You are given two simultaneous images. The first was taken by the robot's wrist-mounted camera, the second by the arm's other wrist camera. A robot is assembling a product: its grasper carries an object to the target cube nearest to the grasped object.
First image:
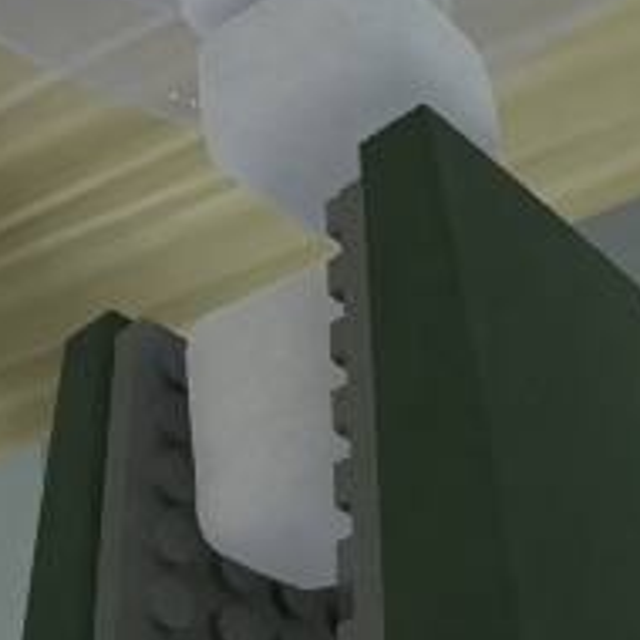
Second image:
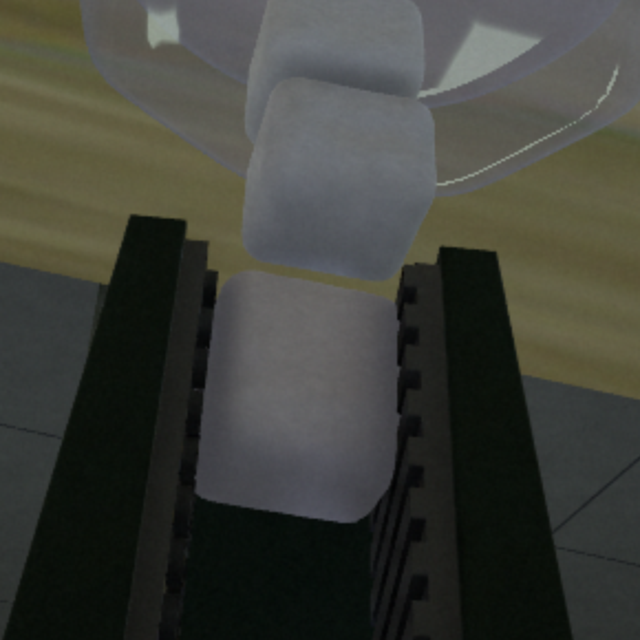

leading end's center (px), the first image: (329, 305)
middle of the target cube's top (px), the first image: (362, 172)
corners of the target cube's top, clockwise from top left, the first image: (204, 169), (395, 64), (510, 176), (334, 262)
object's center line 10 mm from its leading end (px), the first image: (349, 448)
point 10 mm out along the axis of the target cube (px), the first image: (384, 296)
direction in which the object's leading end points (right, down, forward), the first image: [-0.08, -0.89, 0.45]
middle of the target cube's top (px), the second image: (335, 234)
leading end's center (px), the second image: (303, 311)
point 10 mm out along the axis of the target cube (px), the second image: (333, 326)
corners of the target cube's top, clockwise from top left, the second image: (274, 170), (437, 200), (391, 292), (241, 266)
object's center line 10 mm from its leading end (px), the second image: (297, 415)
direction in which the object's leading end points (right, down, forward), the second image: [0.06, -0.69, 0.72]
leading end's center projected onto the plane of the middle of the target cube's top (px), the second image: (308, 218)
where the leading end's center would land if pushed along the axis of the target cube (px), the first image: (310, 180)
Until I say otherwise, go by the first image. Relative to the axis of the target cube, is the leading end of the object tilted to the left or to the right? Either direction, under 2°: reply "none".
none
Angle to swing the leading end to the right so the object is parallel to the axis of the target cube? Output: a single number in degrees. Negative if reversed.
-1
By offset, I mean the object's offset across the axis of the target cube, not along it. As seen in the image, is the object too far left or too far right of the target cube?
Too far left
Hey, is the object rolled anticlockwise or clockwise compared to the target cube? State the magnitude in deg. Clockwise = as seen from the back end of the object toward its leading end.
1° clockwise
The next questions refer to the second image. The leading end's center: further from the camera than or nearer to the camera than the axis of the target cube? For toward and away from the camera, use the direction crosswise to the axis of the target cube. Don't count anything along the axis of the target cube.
nearer
